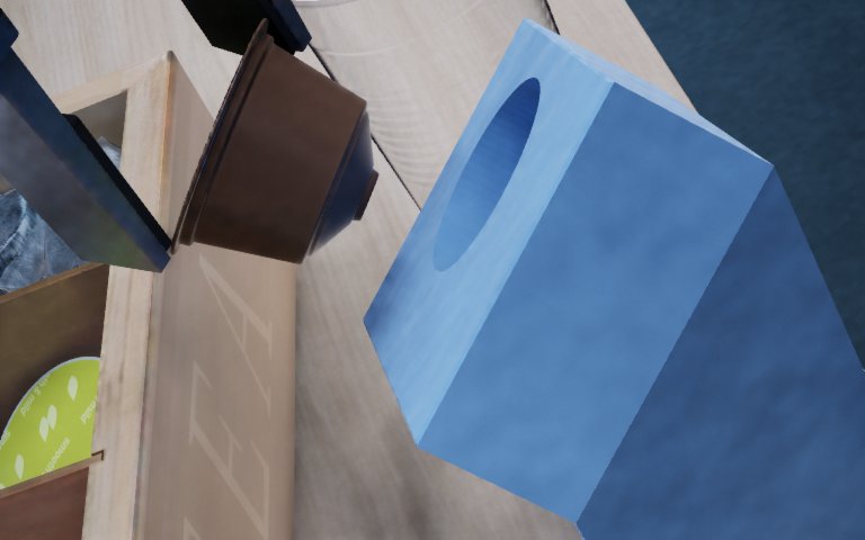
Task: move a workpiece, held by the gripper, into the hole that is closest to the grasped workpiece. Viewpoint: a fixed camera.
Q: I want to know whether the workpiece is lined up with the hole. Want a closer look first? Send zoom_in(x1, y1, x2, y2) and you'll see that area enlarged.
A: zoom_in(110, 0, 650, 540)
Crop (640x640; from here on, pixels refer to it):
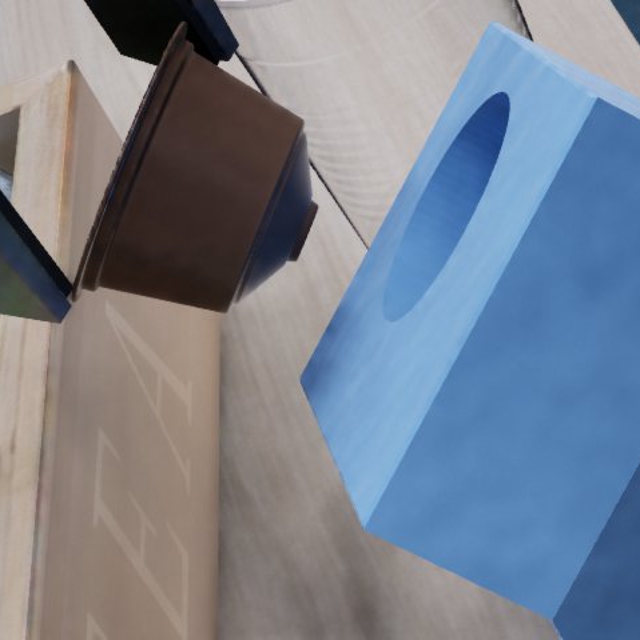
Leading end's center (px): (308, 234)
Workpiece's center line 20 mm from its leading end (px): (205, 192)
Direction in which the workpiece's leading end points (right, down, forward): [0.93, 0.37, 0.04]
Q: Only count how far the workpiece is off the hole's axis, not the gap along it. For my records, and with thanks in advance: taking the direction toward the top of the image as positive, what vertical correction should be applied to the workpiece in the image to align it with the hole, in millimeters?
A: +15.3 mm
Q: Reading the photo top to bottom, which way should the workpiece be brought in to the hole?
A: Toward the top
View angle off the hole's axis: 77.8°
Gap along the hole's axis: 14.5 mm
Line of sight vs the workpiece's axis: 89.6°
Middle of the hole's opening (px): (445, 206)
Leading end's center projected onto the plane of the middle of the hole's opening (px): (378, 269)
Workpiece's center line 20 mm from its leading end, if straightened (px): (209, 184)
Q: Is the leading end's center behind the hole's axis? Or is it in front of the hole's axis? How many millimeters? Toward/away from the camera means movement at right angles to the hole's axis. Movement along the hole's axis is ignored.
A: 26.7 mm behind
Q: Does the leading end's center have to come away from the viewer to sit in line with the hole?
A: No
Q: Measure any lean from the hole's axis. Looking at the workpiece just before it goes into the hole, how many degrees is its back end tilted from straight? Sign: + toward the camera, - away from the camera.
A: -9.7°
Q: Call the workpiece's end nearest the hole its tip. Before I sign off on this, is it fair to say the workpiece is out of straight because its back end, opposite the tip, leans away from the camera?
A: Yes
